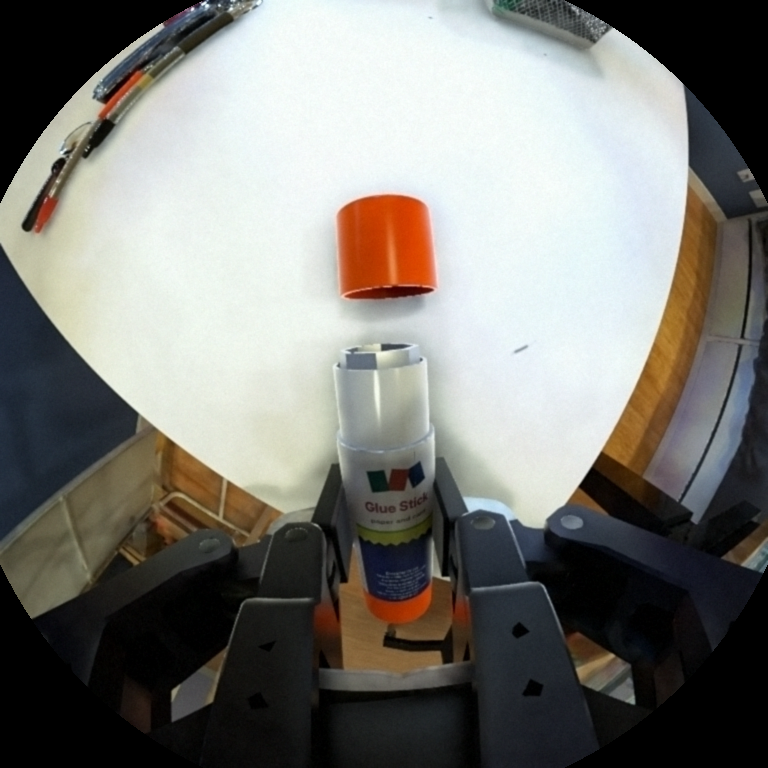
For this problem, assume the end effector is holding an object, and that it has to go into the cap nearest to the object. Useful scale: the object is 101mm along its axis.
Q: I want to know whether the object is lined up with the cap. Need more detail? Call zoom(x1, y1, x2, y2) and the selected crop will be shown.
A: zoom(180, 210, 650, 680)
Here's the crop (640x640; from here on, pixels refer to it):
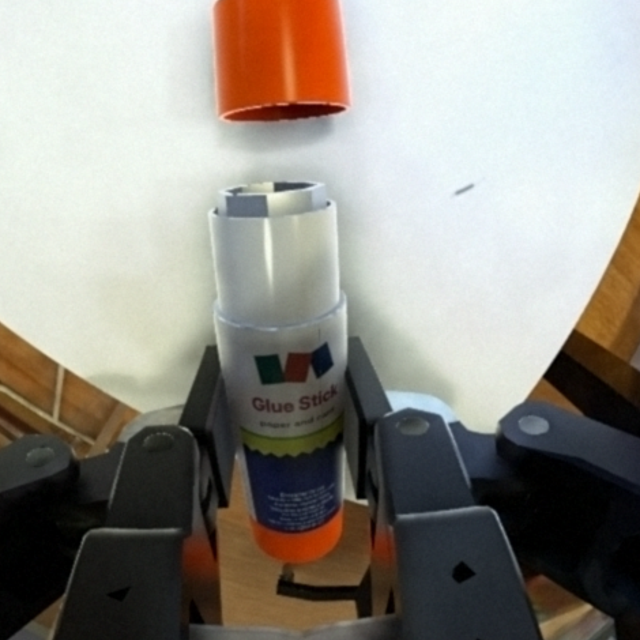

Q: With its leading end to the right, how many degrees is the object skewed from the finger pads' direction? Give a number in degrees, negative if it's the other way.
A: 0

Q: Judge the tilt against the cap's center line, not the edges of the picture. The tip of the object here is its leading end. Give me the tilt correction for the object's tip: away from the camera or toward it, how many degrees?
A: Away from the camera, 3°

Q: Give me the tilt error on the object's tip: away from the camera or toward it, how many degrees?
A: Toward the camera, 3°

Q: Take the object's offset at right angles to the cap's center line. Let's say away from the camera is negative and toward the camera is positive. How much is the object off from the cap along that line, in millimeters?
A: +6.8 mm

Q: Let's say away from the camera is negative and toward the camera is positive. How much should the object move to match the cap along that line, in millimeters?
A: -6.8 mm

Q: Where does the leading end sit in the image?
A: [270, 187]

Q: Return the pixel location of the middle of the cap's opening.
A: [284, 113]

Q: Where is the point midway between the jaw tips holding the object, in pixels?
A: [285, 373]

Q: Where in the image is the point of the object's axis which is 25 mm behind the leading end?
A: [279, 308]

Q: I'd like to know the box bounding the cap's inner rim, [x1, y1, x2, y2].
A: [223, 103, 347, 121]

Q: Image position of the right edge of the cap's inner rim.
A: [346, 110]

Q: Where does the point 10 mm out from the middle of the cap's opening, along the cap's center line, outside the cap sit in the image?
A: [288, 161]

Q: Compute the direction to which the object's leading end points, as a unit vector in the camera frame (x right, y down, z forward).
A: [-0.07, -0.97, -0.23]

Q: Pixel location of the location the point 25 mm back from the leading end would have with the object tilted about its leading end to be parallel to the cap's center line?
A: [280, 311]

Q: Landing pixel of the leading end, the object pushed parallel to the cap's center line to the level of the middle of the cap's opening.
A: [264, 110]
